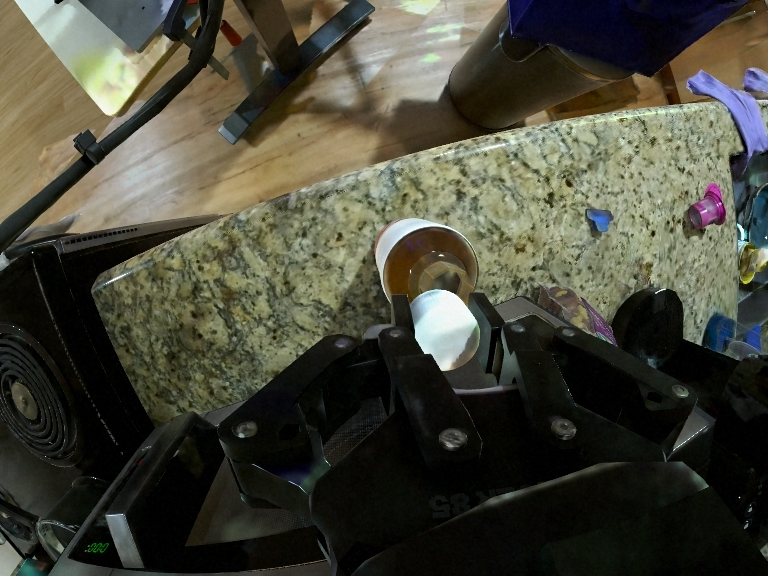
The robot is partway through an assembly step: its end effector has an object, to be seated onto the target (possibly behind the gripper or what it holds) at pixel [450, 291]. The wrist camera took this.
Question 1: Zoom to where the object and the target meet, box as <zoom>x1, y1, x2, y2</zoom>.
<zoom>330, 220, 500, 390</zoom>
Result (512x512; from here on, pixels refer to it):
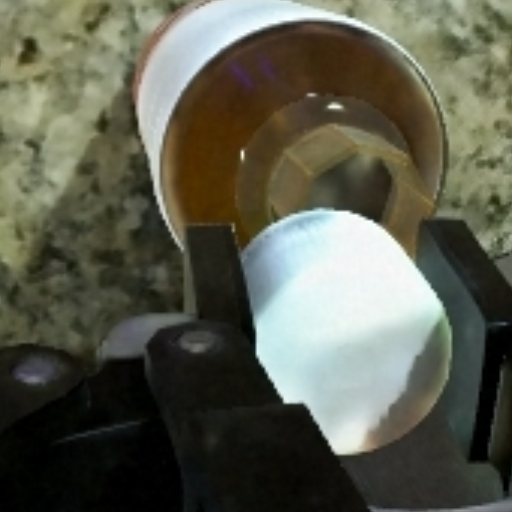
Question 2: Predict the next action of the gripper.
Tilt the object's back end 2 deg to the right and 5 deg toward the top of the picture, pivoting on its leading end. Move the object 0.0101 m to the right and 0.0100 m toward the top of the picture. Then guide it straight on.
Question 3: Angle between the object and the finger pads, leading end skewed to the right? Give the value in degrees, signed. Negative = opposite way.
0
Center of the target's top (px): [363, 216]
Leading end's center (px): [320, 301]
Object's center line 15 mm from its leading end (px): [336, 342]
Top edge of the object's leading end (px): [325, 208]
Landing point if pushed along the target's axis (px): [303, 275]
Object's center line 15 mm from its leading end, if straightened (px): [341, 333]
